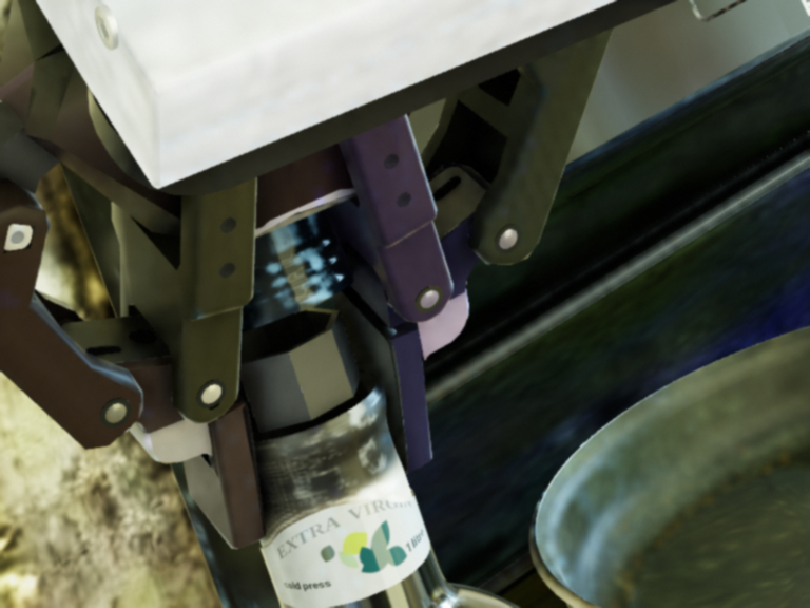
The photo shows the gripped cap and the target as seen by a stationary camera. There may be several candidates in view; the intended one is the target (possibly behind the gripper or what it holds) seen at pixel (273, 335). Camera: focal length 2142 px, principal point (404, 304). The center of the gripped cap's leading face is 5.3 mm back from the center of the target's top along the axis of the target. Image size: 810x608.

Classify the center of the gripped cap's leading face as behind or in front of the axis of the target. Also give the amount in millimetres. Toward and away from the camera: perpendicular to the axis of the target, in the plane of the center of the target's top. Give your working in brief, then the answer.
Leading end at (275, 310), target at (273, 335)
Gap along the axis ≈ 5.3 mm
Pushed straight on, it lands at (284, 336)
Its miss has a component of 4.2 px toward the viewer
Scale that way ≈ 1.48 px/mm
Offset = 4.2 / 1.48 = 2.8 mm
Answer: in front, 2.8 mm
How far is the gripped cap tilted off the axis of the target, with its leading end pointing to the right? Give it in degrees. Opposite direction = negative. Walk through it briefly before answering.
Leading end at (275, 310)
10 mm back along its center line: (256, 261)
If it were straight, that would be at (258, 262)
The difference has a component of 2.4 px to the left
At about 5.32 px/mm, that's 2.4 / 5.32 = 0.5 mm
Its rear end leans asin(0.5 / 10) = 3° that way, so its leading end points to the right
Answer: 3
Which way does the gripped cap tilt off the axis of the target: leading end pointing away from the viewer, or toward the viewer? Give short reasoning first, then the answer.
If it were straight, the gripped cap would be seen about 74° from end-on
It's seen about 84° from end-on
Its rear end leans 84 - 74 = 10° away from the viewer, so its leading end points toward the viewer
Answer: toward
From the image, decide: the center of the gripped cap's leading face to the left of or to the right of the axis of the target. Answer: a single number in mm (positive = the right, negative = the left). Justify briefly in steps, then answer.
Leading end at (275, 310), target at (273, 335)
Gap along the axis ≈ 5.3 mm
Pushed straight on, it lands at (284, 336)
Its miss has a component of 9.9 px to the right
Scale that way ≈ 5.25 px/mm
Offset = 9.9 / 5.25 = 1.9 mm
Answer: 1.9
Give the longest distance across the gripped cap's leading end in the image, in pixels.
171 px
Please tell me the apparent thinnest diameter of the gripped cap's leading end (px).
18 px
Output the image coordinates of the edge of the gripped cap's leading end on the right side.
(355, 279)
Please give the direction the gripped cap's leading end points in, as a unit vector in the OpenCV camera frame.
[0.36, 0.93, 0.12]
